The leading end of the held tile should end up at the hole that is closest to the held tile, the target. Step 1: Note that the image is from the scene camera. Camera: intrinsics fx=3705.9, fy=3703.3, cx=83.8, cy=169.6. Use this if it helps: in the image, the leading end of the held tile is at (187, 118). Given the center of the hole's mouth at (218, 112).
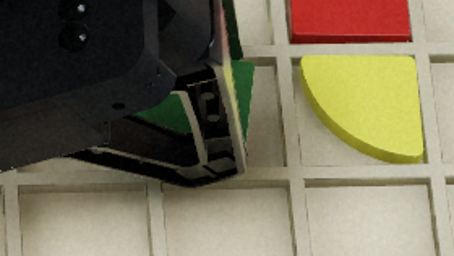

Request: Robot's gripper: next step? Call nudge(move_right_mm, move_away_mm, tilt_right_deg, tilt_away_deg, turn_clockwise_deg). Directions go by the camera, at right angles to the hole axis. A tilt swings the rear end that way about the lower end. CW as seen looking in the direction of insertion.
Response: nudge(6.1, 6.0, 2, 1, -11)
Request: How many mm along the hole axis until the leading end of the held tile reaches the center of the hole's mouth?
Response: 5.3 mm
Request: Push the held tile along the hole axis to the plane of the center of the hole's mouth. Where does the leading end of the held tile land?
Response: (184, 131)
